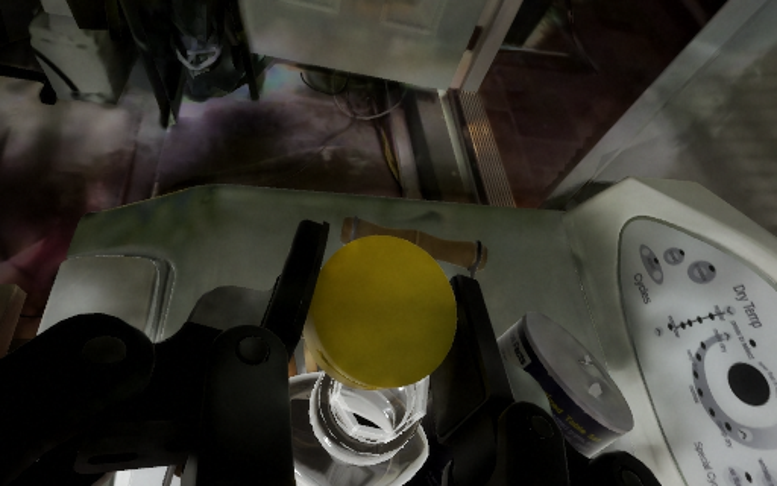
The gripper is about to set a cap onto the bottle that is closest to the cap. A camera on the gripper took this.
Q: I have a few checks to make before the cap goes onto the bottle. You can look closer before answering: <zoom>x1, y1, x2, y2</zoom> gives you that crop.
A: <zoom>210, 180, 510, 480</zoom>
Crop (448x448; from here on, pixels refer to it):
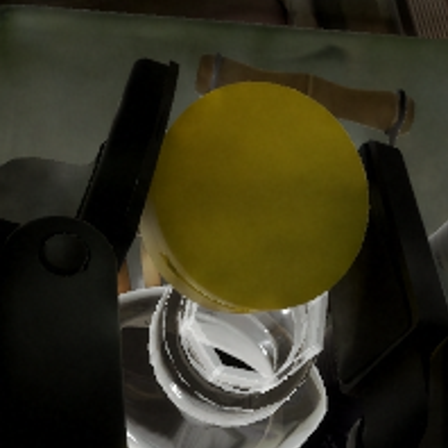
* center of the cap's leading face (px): (238, 206)
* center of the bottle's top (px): (260, 304)
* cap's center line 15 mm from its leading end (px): (267, 190)
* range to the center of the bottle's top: 13.3 cm
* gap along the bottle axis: 24 mm
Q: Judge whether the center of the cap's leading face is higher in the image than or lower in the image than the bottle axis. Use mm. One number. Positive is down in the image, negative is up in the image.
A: -10
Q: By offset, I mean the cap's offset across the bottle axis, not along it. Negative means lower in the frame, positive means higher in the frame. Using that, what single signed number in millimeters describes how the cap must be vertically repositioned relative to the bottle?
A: -10 mm
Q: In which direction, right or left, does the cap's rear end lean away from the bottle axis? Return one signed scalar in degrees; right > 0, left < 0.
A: 6.0
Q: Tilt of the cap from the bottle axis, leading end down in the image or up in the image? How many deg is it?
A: up, 10.6 deg
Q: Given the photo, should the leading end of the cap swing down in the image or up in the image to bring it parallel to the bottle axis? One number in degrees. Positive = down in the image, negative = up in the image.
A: 10.6
